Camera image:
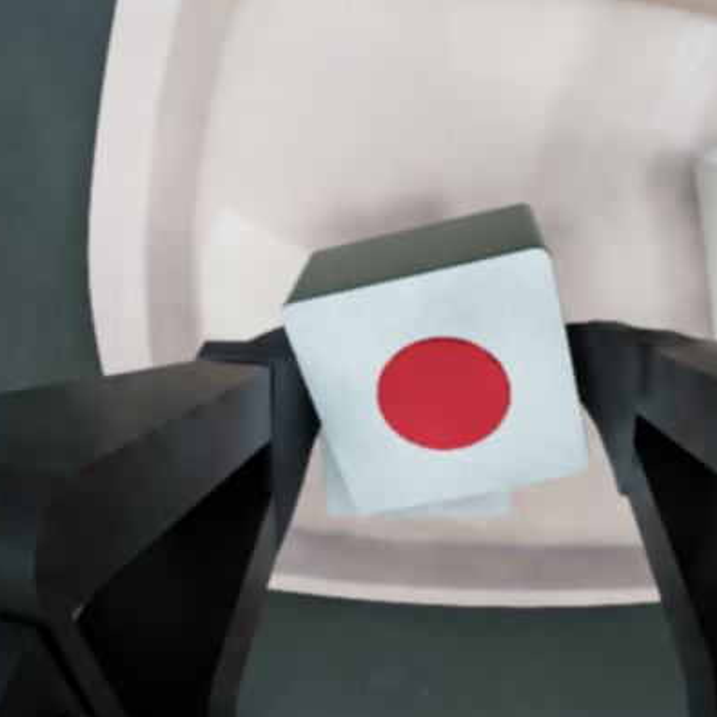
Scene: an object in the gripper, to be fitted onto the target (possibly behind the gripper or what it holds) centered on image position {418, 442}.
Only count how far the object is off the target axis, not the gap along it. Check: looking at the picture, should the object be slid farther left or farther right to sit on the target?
Farther left
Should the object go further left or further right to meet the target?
left
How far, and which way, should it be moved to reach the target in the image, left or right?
5.6 mm left
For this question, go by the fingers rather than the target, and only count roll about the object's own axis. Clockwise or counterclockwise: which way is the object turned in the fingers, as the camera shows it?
counterclockwise
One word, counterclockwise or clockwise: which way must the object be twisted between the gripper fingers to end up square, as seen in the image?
clockwise
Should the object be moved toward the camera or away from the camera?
away from the camera
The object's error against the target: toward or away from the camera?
Toward
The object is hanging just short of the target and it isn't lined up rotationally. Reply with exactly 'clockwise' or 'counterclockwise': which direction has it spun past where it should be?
counterclockwise
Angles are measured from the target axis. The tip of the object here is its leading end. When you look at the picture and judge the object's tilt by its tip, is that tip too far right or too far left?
The tip is too far right.
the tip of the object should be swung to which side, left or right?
left
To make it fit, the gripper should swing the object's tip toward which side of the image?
Left
